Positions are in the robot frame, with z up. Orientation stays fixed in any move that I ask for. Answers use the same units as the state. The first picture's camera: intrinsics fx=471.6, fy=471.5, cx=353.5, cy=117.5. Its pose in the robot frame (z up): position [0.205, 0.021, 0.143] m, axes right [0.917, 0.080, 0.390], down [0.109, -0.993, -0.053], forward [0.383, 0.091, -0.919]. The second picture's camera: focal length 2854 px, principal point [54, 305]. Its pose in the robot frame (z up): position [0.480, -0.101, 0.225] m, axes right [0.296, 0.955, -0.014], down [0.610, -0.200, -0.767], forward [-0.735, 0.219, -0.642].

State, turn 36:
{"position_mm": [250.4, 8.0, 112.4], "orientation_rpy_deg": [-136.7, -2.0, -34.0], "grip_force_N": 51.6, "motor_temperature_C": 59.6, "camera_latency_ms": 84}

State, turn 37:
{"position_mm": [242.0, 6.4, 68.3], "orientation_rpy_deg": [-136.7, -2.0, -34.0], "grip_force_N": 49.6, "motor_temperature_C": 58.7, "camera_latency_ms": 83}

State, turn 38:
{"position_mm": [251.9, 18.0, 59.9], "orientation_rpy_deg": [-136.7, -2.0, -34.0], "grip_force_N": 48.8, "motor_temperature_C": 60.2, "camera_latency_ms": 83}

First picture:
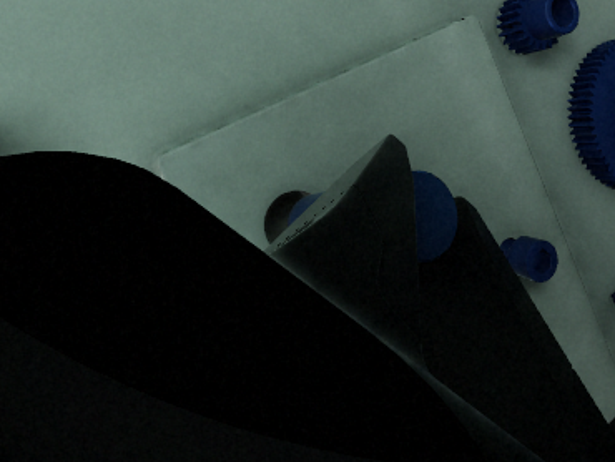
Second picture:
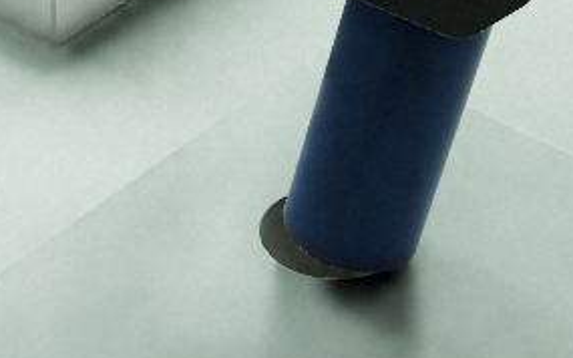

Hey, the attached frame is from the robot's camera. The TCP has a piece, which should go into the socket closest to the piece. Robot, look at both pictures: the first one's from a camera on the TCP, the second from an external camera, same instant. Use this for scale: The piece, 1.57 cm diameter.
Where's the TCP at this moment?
[251.9, 18.0, 59.9]
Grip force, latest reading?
48.8 N
